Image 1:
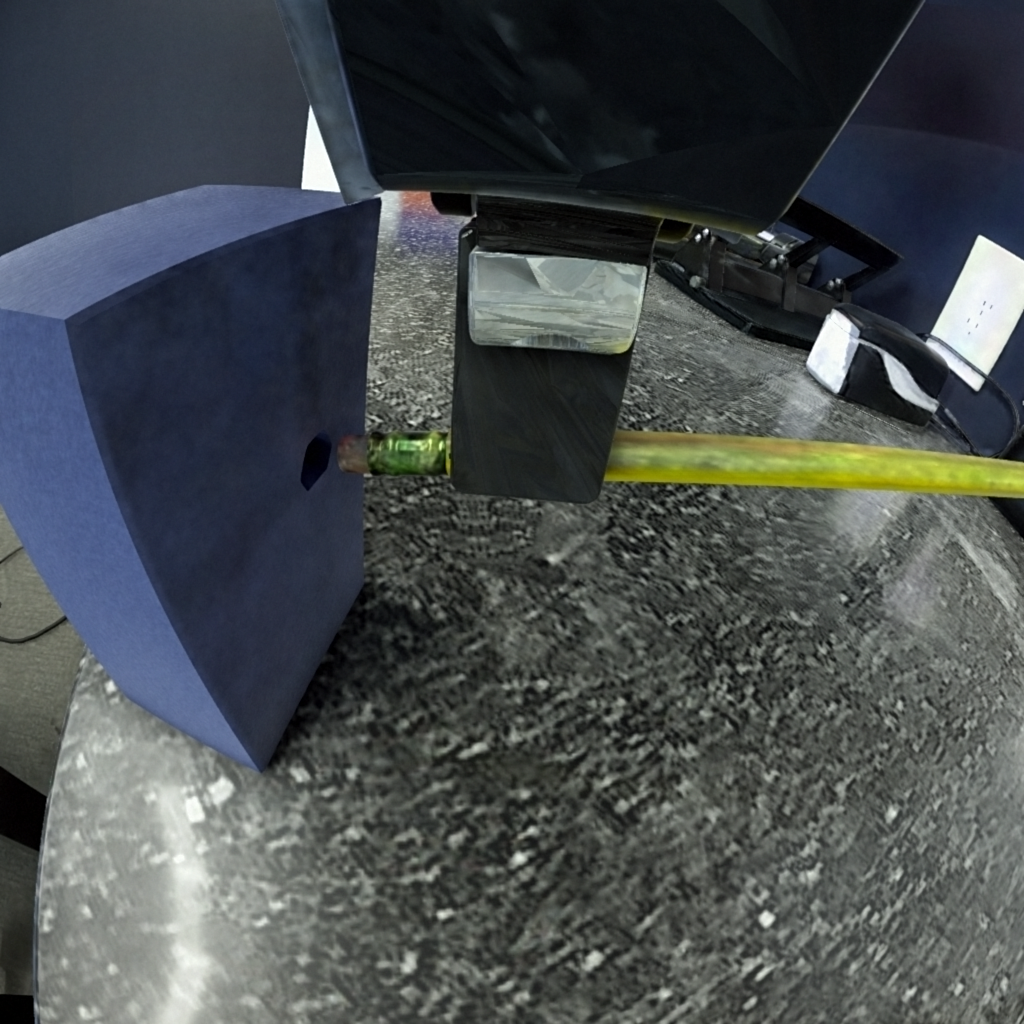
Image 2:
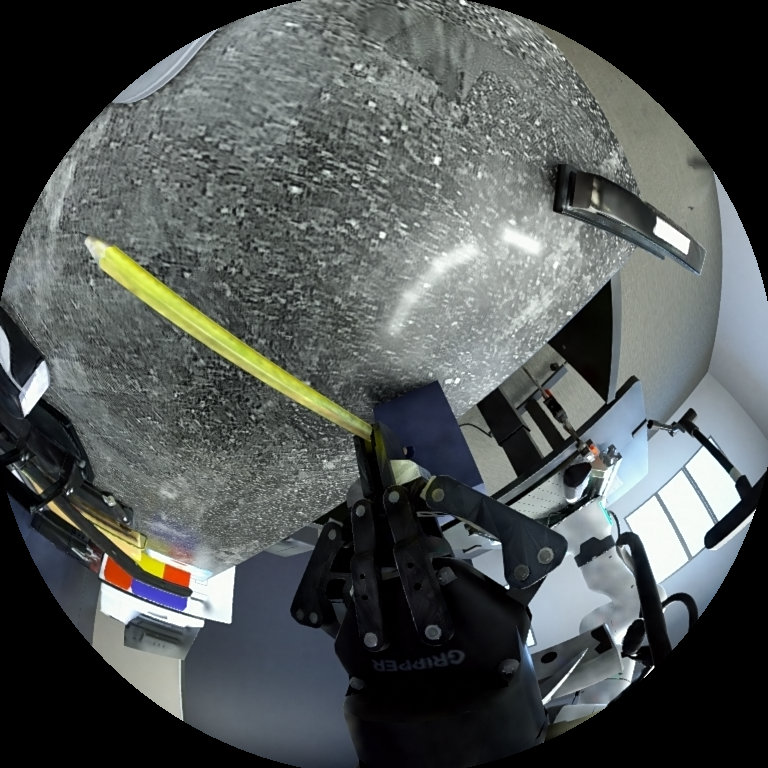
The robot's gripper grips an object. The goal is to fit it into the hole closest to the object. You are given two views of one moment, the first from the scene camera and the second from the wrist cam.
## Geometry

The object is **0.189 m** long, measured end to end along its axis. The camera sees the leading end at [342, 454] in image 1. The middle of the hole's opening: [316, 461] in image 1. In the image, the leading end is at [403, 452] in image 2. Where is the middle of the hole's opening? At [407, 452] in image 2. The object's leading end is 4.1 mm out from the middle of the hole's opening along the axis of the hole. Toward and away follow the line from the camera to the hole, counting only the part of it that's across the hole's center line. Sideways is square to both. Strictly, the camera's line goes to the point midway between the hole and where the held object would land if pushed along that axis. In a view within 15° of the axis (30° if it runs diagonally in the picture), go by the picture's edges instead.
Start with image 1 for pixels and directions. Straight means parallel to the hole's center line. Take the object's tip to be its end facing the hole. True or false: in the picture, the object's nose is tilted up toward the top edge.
False
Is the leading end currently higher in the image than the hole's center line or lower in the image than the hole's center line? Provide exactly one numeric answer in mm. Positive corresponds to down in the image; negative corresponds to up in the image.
-2.4
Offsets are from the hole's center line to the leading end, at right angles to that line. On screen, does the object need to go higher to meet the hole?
No
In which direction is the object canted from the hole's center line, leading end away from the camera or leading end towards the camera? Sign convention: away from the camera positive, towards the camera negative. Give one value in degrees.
+1
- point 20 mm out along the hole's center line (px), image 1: [428, 496]
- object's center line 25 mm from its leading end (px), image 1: [495, 453]
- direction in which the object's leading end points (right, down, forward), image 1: [-1.00, -0.02, 0.05]
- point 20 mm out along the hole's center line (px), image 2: [395, 435]
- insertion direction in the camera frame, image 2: [0.41, 0.68, 0.60]
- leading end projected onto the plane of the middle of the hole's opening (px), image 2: [405, 455]
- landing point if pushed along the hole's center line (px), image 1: [321, 447]
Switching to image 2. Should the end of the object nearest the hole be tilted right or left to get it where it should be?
left
